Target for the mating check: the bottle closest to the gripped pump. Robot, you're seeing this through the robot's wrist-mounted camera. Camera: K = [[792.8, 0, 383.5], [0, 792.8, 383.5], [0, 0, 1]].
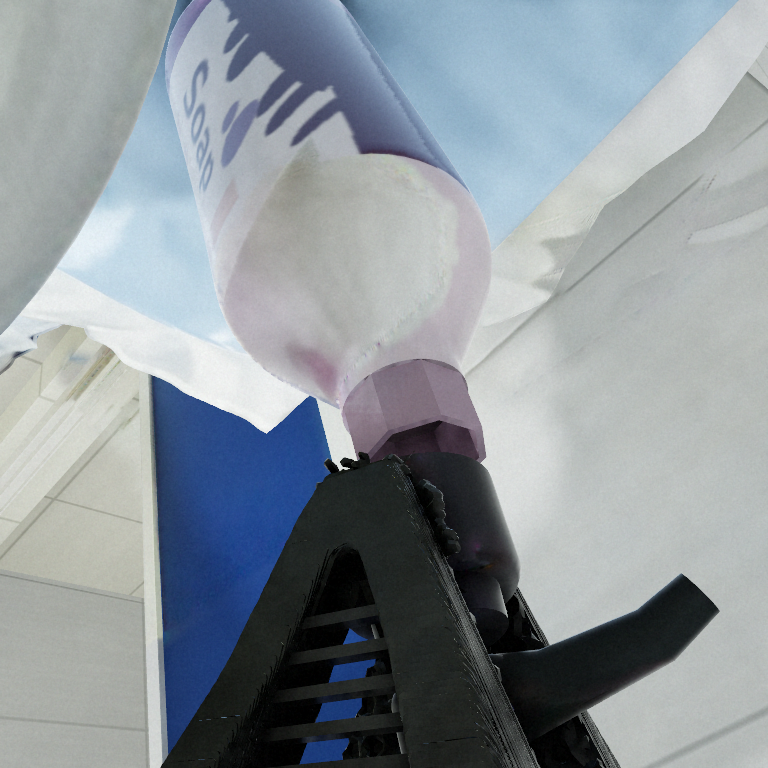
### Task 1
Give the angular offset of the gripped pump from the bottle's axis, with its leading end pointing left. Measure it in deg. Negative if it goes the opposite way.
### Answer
-1

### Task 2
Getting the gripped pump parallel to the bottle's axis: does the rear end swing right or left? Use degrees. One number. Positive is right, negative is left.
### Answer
1

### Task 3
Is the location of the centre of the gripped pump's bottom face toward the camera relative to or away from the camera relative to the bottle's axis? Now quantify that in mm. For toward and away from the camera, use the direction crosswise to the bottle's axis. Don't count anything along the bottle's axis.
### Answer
4.5 mm toward

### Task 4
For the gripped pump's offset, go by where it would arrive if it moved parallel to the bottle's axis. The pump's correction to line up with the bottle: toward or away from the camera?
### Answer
Away

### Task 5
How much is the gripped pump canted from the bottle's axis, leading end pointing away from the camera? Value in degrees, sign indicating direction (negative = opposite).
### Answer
-2

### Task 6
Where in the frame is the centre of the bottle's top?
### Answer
(424, 460)

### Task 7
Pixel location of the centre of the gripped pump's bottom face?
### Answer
(406, 505)

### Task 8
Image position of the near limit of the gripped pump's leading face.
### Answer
(390, 458)

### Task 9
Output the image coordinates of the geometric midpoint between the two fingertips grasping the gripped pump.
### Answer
(409, 502)

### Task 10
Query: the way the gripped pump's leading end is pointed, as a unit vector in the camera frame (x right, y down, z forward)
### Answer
[-0.22, -0.74, 0.63]

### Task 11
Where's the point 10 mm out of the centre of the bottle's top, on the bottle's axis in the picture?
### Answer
(438, 503)

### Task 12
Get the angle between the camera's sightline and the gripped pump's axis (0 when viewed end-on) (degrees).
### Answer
60

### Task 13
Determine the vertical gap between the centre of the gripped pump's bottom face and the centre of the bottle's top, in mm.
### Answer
11.2

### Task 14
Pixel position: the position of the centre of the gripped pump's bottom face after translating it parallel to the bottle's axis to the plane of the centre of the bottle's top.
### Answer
(391, 455)
